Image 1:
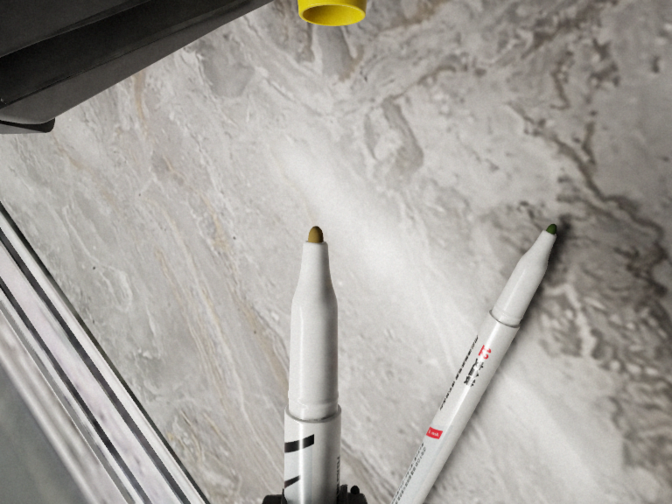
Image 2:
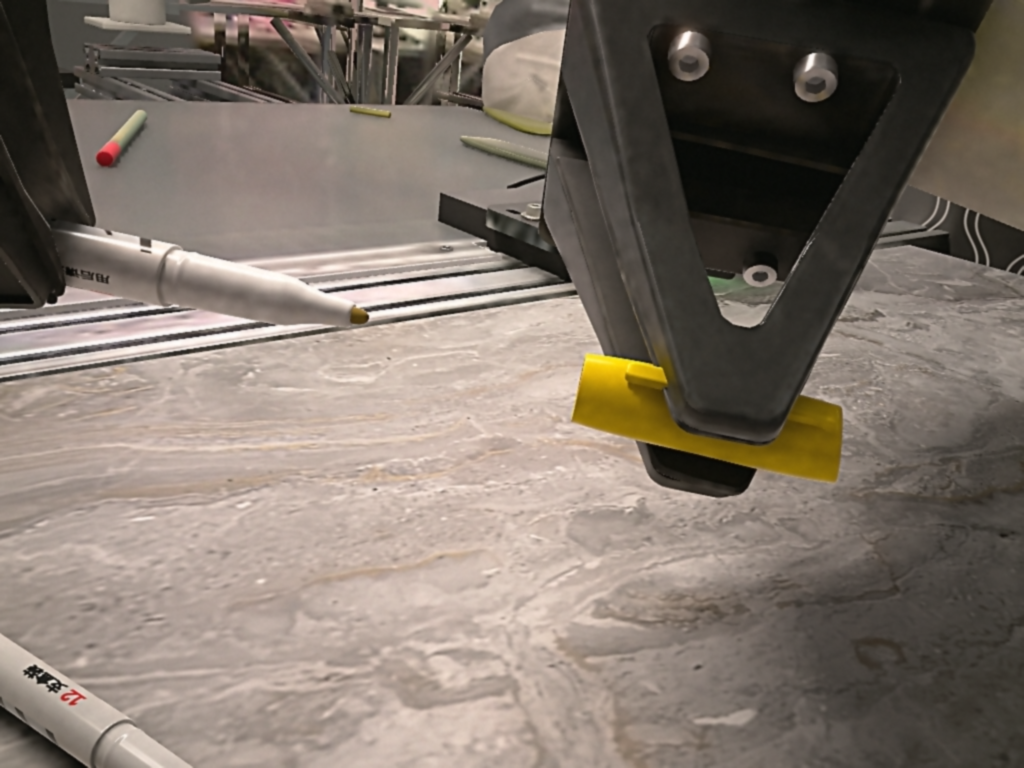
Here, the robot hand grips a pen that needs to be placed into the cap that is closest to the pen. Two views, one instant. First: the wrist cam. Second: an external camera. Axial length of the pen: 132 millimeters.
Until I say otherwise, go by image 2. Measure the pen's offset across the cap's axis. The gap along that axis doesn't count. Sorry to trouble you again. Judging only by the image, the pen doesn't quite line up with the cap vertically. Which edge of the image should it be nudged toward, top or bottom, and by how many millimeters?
Bottom, 3.5 mm
